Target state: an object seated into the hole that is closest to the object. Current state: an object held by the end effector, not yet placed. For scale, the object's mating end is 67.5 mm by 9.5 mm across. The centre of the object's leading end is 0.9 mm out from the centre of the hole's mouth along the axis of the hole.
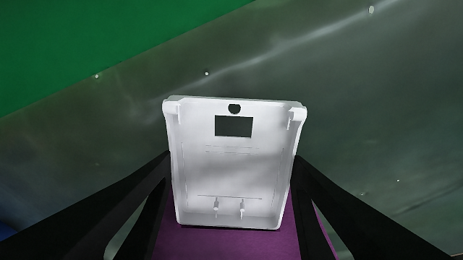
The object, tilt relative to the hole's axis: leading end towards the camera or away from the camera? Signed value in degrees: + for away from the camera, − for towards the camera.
4
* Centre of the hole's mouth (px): (228, 223)
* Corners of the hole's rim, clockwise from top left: (180, 215), (277, 219), (280, 231), (176, 227)
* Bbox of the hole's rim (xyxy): [176, 215, 280, 231]
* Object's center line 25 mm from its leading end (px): (229, 194)
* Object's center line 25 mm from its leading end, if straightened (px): (230, 192)
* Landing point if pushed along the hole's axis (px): (228, 222)
